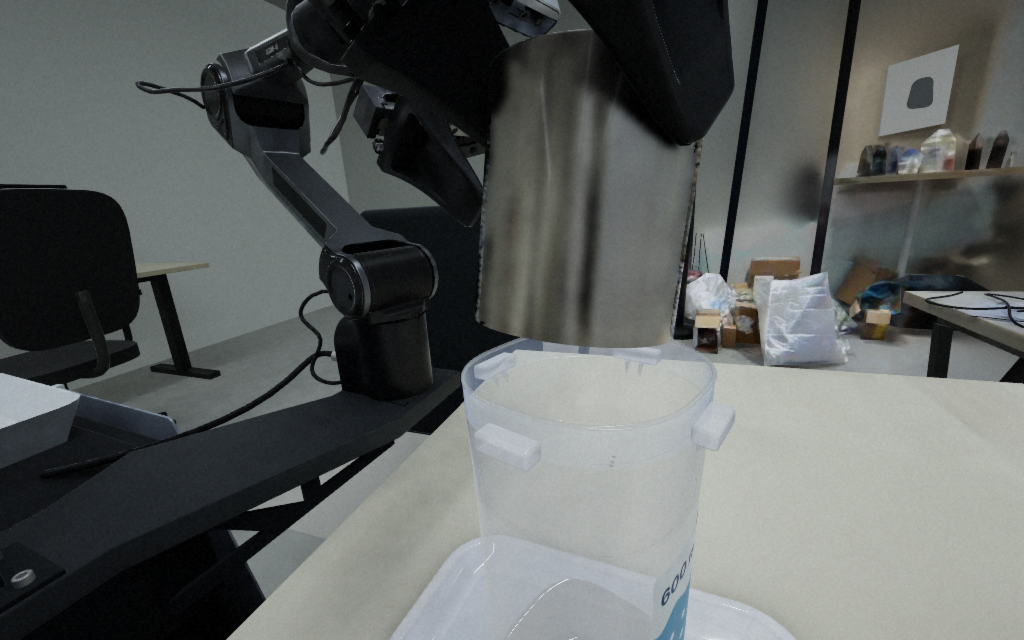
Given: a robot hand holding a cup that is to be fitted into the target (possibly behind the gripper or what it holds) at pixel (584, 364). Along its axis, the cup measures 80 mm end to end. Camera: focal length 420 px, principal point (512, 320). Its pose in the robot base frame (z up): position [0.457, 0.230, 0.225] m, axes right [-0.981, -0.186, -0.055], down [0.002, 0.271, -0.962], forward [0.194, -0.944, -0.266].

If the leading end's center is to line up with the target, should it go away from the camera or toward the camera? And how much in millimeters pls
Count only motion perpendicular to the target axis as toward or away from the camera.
12.9 mm toward
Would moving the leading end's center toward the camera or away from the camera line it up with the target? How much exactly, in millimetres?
12.9 mm toward
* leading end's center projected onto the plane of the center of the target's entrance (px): (571, 351)
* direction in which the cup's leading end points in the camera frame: [-0.08, 0.98, 0.19]
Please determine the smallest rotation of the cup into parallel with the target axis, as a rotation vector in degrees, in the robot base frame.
[-6, 7, 0]
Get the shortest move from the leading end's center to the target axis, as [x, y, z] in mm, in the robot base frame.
[-5.0, 12.7, 0.0]
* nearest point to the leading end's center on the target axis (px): (584, 333)
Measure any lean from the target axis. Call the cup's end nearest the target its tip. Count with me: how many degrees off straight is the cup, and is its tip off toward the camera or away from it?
6 degrees, toward the camera.
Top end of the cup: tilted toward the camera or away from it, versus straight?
Away
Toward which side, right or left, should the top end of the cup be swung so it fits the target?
left
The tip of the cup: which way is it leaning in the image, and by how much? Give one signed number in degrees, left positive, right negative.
7°
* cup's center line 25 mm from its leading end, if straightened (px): (569, 252)
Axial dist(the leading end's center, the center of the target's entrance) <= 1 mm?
no
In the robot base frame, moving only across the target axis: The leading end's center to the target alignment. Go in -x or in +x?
-x
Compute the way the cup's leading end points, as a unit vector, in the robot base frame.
[0.12, 0.10, -0.99]
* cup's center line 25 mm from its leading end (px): (578, 252)
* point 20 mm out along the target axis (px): (583, 306)
